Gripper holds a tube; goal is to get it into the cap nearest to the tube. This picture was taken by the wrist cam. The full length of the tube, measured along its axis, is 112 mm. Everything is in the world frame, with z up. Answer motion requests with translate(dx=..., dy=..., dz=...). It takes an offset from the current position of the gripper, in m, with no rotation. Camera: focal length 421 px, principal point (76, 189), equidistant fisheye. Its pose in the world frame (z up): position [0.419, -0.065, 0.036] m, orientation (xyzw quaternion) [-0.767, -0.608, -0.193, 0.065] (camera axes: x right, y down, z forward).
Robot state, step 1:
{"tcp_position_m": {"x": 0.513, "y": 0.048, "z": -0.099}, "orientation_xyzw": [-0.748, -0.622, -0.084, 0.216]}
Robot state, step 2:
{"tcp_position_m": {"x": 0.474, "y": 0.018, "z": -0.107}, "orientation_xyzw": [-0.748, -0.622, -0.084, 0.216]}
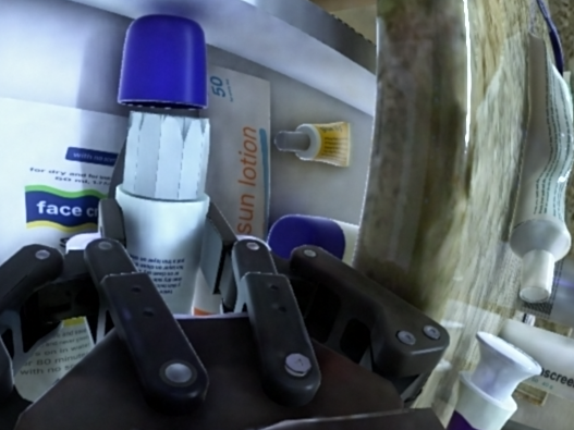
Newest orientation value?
[-0.748, -0.622, -0.084, 0.216]
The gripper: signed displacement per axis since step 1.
{"x": -0.039, "y": -0.030, "z": -0.008}
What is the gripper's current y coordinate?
0.018 m
